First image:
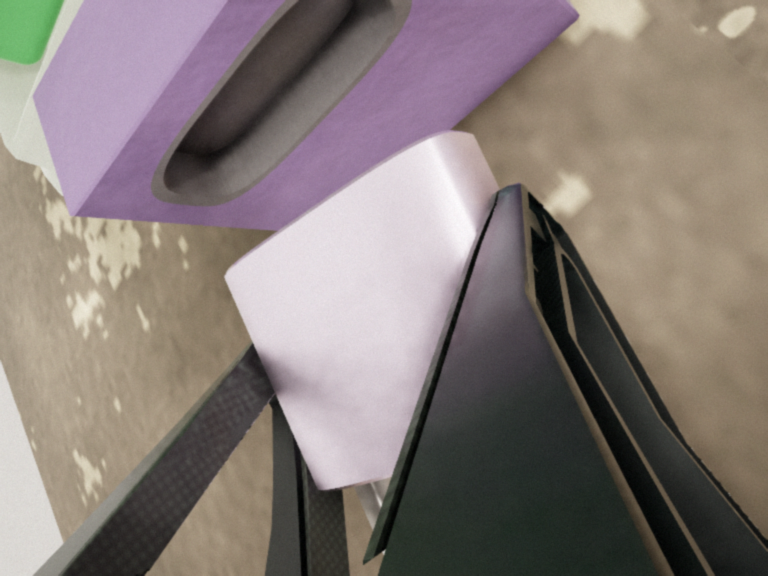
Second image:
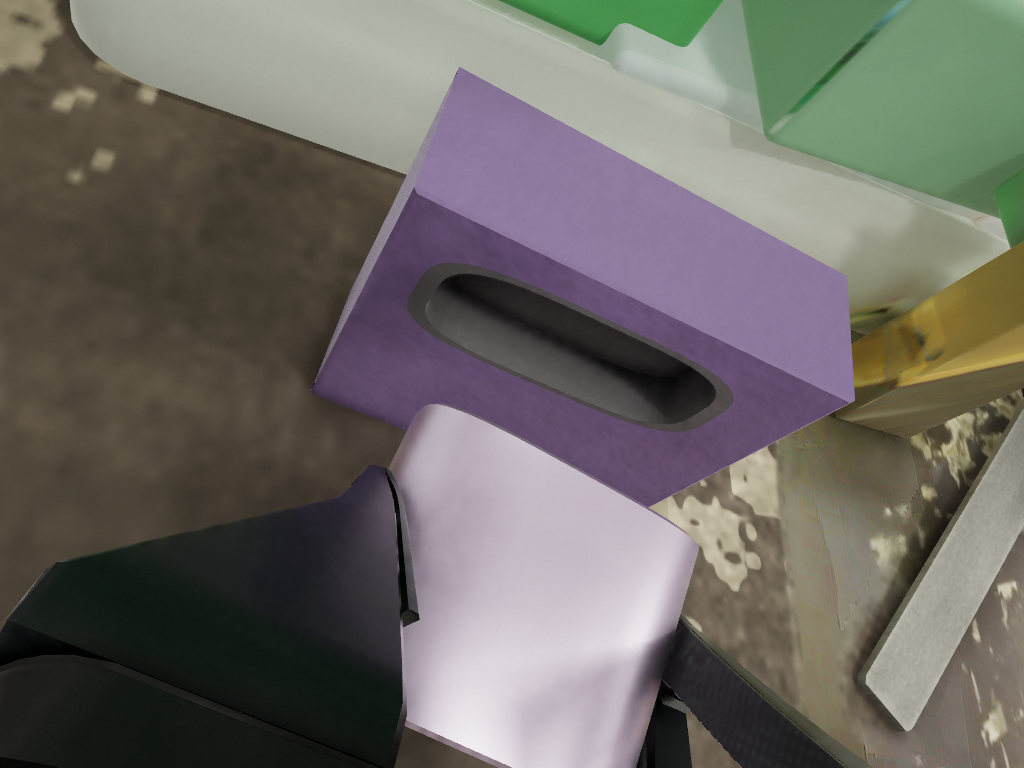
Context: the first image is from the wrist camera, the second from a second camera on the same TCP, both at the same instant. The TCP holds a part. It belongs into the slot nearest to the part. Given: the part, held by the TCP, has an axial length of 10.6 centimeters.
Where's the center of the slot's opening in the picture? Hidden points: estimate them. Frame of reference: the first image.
[272, 106]
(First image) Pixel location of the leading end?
[334, 206]
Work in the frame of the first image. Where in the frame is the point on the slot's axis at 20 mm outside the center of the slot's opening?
[312, 195]
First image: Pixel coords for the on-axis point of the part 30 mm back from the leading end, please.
[406, 363]
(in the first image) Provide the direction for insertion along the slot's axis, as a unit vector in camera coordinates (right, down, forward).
[-0.41, -0.87, 0.28]
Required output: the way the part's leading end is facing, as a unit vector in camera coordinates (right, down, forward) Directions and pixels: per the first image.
[-0.42, -0.91, 0.07]
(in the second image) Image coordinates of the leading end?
[560, 476]
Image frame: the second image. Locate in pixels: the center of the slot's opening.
[573, 356]
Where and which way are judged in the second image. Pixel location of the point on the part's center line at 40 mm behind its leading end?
[468, 713]
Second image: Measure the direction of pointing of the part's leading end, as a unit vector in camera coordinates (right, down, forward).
[0.37, -0.83, 0.42]
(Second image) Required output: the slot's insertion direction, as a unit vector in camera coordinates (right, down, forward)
[0.19, -0.82, 0.54]
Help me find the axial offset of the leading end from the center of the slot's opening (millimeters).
23.8 mm
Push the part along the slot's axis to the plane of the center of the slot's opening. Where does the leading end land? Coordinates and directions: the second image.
[580, 364]
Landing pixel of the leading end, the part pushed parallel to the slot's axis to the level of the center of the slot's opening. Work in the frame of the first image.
[284, 100]
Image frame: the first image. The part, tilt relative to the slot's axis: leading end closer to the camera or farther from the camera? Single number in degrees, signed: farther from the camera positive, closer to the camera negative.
-12
